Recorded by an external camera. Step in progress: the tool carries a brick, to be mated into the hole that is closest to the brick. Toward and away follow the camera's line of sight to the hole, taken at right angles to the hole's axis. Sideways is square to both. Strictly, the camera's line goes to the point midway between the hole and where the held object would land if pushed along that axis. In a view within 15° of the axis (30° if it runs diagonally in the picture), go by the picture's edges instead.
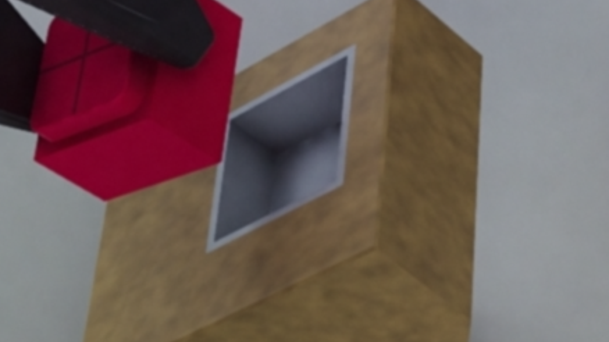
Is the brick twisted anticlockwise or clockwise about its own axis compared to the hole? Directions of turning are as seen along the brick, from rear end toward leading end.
clockwise
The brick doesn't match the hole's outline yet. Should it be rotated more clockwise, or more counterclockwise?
It should be rotated more counterclockwise.
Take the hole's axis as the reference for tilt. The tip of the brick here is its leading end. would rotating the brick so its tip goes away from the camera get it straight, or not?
no
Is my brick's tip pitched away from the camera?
Yes.
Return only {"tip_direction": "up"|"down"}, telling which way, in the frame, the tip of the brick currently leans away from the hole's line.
{"tip_direction": "up"}
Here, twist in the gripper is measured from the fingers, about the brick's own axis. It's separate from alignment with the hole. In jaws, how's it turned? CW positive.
+10°
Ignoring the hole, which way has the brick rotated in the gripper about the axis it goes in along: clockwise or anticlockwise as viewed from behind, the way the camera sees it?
clockwise
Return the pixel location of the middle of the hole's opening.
[280, 148]
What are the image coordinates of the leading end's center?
[173, 110]
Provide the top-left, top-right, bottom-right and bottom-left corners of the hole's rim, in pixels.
[230, 119], [347, 54], [336, 180], [213, 242]
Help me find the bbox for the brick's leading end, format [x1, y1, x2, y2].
[104, 18, 243, 202]
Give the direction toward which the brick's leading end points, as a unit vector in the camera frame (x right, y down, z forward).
[0.69, 0.40, 0.60]
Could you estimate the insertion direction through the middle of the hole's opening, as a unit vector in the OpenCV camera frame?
[0.70, 0.50, 0.51]
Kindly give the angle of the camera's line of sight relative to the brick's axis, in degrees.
55°
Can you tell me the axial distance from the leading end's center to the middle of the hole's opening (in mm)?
26.2 mm
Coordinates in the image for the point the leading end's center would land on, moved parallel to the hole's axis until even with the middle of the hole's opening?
[265, 180]
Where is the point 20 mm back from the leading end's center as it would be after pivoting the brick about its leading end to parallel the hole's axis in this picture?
[99, 55]
